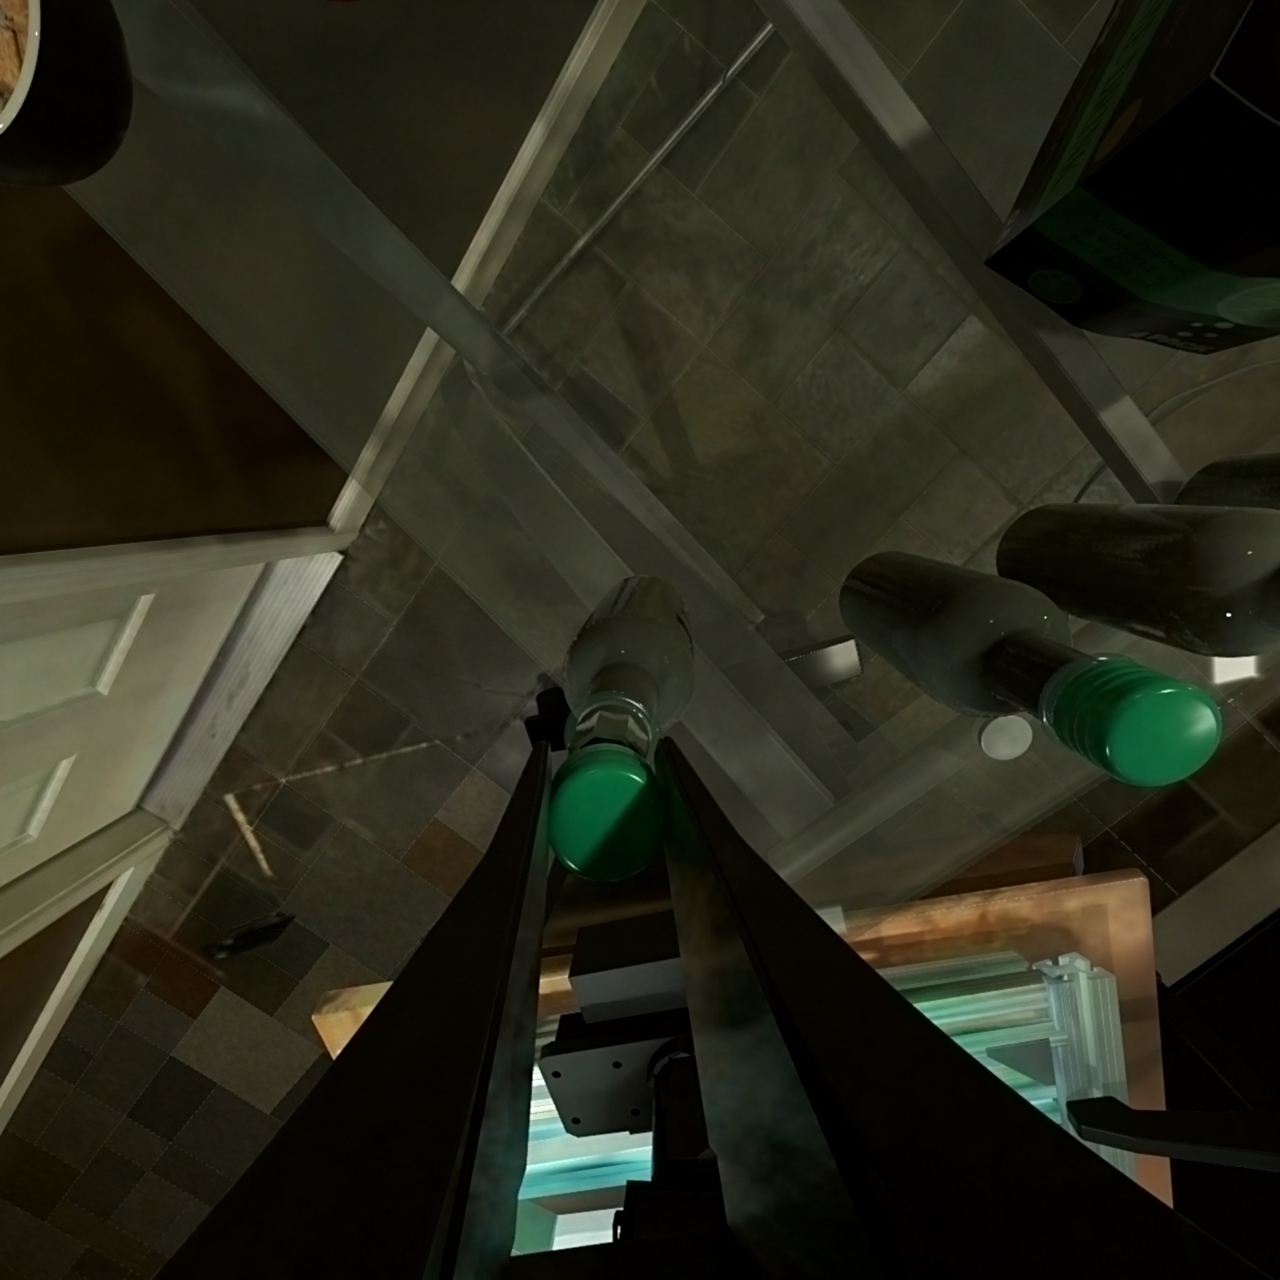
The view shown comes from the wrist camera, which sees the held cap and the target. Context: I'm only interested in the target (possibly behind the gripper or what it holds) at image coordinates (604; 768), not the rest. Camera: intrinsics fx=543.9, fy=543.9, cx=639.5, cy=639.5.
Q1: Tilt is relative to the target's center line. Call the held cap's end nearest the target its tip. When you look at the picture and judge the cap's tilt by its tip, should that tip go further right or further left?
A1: The tip should go further right.
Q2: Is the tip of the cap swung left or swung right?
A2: It's swung left.
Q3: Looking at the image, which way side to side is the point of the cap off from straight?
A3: Left
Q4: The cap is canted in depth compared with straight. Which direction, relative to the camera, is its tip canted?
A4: Away from the camera
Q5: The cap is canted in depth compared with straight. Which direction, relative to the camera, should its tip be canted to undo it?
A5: Toward the camera
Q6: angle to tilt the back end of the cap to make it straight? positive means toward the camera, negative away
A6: -16°
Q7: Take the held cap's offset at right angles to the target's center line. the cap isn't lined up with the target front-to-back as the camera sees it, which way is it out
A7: back, away from the camera
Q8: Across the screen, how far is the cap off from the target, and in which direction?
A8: 1.7 mm to the right
